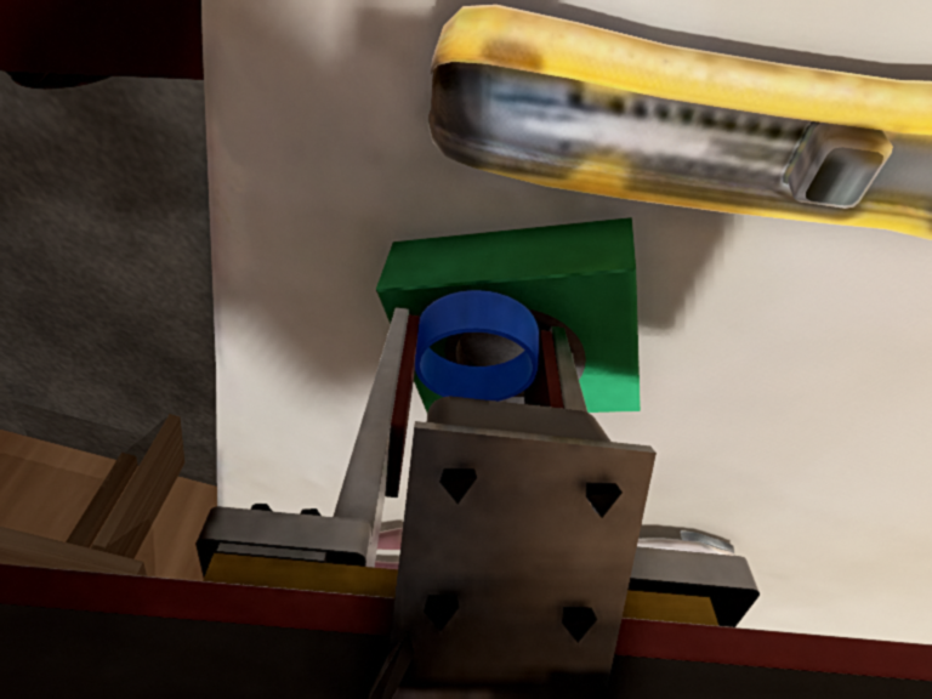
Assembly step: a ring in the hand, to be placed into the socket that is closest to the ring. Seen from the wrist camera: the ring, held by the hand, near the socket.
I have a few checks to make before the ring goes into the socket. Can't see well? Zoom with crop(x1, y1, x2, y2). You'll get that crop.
crop(290, 150, 600, 460)
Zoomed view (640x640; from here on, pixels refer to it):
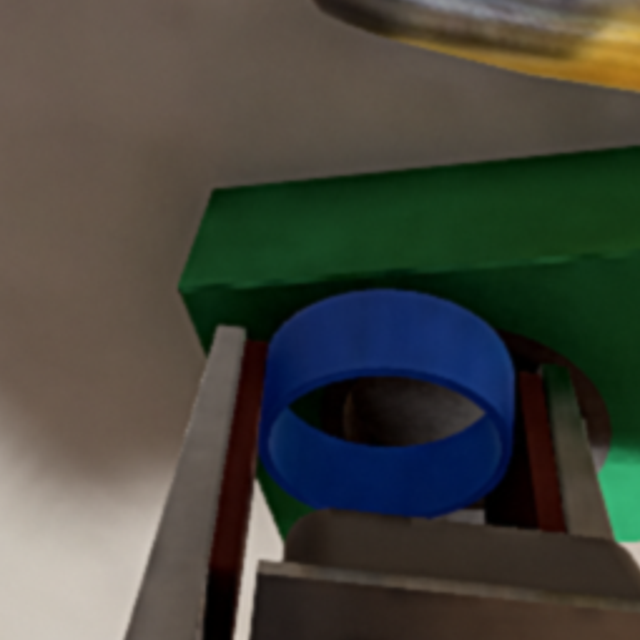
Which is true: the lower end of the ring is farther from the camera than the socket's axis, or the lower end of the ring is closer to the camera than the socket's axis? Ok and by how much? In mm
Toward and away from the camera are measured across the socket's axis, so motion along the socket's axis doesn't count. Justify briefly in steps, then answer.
Leading end at [387, 377], socket at [463, 432]
Gap along the axis ≈ 8.2 mm
Pushed straight in, it lands at [394, 334]
Its miss has a component of 86.7 px closer to the camera
Scale that way ≈ 5.04 px/mm
Offset = 86.7 / 5.04 = 17.2 mm
Answer: 17.2 mm closer
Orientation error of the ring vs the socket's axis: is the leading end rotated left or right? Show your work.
Leading end at [387, 377]
10 mm back along its center line: [385, 437]
If it were straight, that would be at [377, 433]
The difference has a component of 8.3 px right
At about 7.96 px/mm, that's 8.3 / 7.96 = 1.0 mm
Its rear end leans asin(1.0 / 10) = 6° that way, so its leading end points left
Answer: left
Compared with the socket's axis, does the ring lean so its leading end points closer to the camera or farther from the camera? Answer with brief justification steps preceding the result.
If it were straight, the ring would be seen about 45° from end-on
It's seen about 49° from end-on
Its rear end leans 49 - 45 = 4° farther from the camera, so its leading end points closer to the camera
Answer: closer
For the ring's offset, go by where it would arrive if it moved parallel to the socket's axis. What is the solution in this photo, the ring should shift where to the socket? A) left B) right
B
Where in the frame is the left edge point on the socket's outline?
[342, 415]
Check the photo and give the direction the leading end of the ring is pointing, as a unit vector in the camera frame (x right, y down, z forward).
[0.04, -0.77, 0.63]
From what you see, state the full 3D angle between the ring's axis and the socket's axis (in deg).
7
